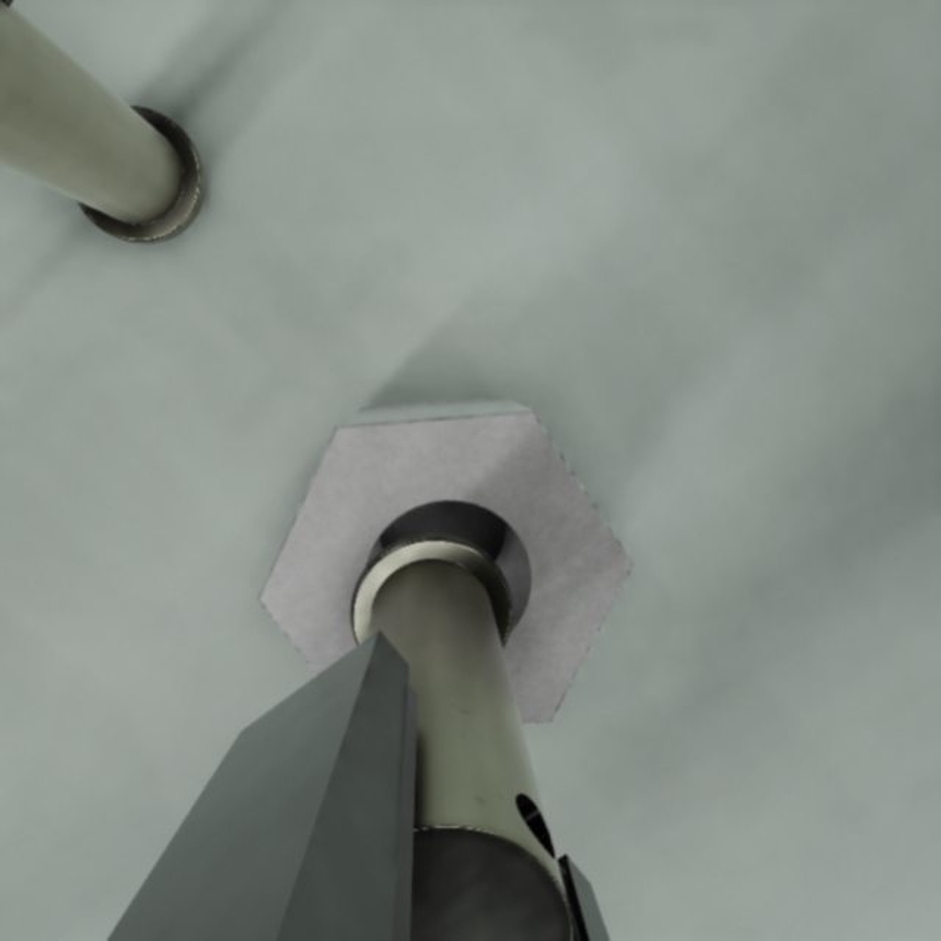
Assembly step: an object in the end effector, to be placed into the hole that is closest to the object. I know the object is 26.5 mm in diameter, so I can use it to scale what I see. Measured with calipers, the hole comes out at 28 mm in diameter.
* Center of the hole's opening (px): (448, 582)
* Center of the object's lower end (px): (432, 608)
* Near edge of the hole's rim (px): (443, 500)
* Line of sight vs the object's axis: 22°
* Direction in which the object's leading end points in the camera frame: [-0.06, -0.17, 0.98]
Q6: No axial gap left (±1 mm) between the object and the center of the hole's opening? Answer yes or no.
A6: Yes
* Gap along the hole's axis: 0.5 mm
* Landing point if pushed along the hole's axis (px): (432, 607)
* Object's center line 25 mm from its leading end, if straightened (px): (434, 679)
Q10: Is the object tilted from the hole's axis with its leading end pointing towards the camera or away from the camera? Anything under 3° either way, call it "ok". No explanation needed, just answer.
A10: ok
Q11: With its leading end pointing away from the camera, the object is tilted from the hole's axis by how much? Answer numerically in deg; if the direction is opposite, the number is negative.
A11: -1
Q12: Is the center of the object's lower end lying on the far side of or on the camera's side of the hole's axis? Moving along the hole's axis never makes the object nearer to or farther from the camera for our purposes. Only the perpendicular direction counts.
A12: Far side
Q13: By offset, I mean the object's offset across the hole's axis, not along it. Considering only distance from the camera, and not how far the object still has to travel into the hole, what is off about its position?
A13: It is too far from the camera
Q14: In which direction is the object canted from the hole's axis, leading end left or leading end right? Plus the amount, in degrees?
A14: 0°
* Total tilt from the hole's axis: 1°
